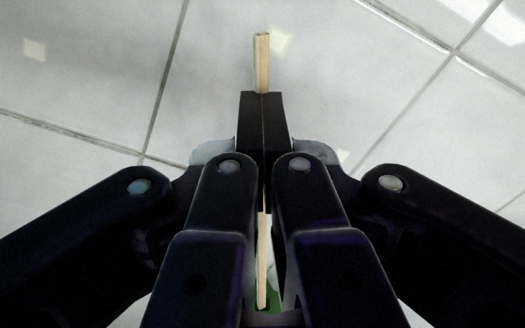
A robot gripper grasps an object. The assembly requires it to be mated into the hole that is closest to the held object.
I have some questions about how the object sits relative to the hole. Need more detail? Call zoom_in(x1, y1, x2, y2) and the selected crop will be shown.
zoom_in(210, 228, 310, 328)
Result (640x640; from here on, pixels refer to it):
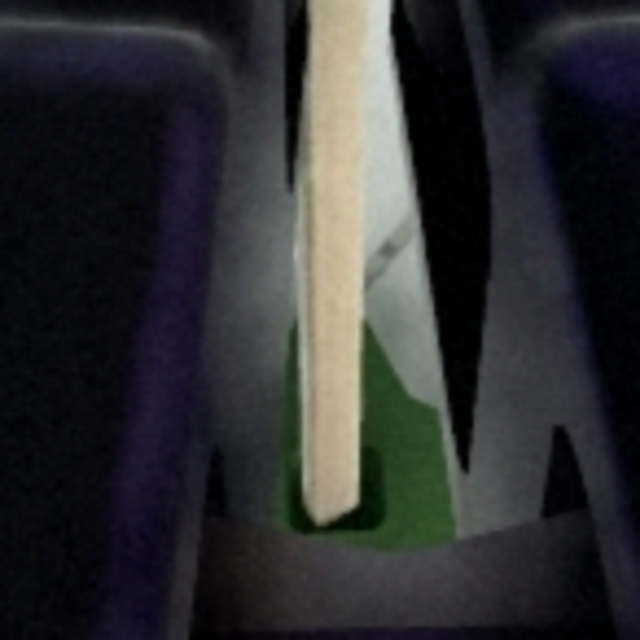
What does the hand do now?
Turn the object 26° clockwise, as seen from its back end. Move the object 3.0 mm away from the camera. Then push it straight in.
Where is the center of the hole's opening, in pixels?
(335, 488)
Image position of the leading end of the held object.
(330, 499)
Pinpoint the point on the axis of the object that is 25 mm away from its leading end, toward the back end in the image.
(330, 386)
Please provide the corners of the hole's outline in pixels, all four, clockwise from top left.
(285, 448), (383, 444), (388, 530), (287, 534)
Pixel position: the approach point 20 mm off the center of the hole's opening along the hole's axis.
(335, 394)
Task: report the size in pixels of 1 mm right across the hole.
9.2
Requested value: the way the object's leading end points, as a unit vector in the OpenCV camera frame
[0.00, 0.75, 0.66]
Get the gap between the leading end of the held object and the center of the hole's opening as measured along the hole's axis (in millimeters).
3.9
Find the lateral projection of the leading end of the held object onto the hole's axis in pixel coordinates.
(335, 471)
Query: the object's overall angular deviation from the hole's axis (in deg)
2
